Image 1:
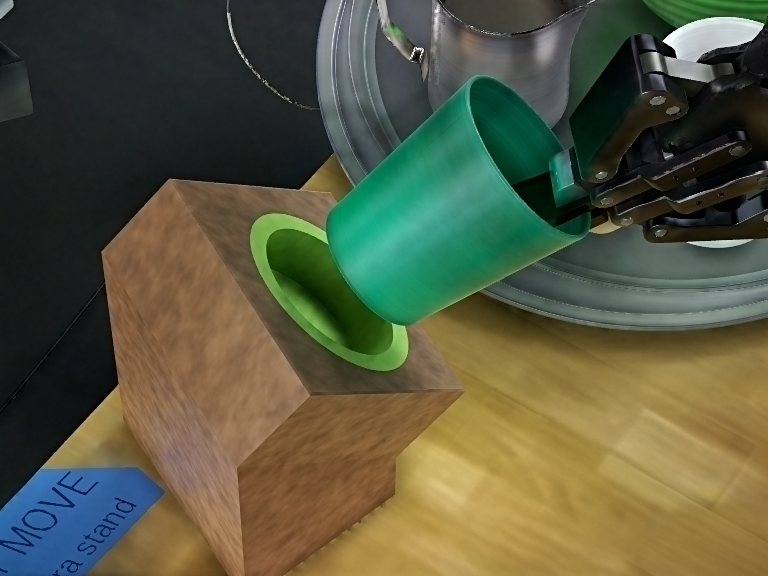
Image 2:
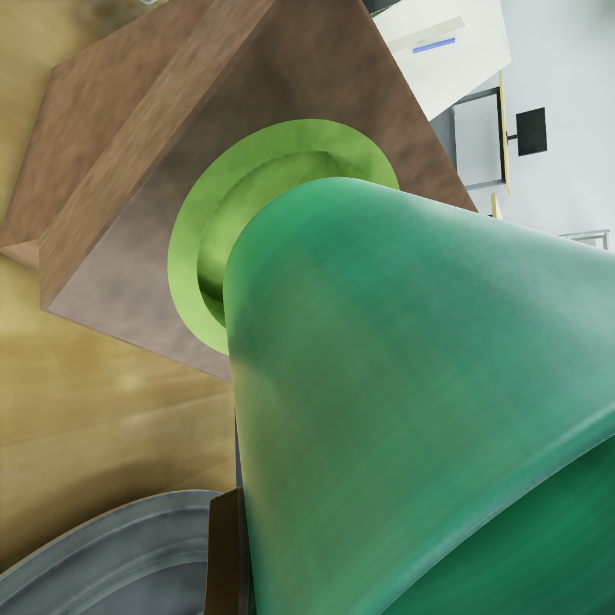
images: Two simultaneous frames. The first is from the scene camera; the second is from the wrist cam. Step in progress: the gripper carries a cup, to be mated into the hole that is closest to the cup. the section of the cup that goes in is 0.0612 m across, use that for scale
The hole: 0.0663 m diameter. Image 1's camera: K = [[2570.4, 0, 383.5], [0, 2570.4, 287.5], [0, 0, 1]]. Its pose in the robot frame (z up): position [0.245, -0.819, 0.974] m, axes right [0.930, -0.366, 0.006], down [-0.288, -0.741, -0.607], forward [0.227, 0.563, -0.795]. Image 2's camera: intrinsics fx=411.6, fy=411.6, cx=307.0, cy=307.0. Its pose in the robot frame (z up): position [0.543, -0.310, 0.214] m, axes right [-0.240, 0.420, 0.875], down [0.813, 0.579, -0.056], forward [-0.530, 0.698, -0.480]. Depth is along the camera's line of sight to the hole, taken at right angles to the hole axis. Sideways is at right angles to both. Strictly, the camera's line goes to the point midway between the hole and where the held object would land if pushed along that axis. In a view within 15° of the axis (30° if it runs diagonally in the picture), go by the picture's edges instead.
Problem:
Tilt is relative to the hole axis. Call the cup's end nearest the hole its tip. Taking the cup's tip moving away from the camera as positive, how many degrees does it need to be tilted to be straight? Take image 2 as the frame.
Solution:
-8°
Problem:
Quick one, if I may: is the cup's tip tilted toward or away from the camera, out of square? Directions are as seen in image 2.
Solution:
Away
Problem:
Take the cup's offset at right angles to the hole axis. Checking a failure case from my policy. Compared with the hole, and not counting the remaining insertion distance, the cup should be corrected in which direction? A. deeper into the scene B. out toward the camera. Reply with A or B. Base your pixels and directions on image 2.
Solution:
A
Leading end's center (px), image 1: (370, 267)
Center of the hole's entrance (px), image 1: (330, 291)
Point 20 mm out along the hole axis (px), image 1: (362, 259)
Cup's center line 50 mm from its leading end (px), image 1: (465, 201)
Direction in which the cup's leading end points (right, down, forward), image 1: [-0.75, 0.52, 0.41]
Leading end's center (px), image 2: (323, 278)
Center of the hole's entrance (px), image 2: (299, 257)
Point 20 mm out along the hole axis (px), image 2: (331, 287)
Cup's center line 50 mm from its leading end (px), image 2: (426, 403)
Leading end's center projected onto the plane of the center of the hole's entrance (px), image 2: (289, 246)
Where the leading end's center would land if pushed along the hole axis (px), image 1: (336, 301)
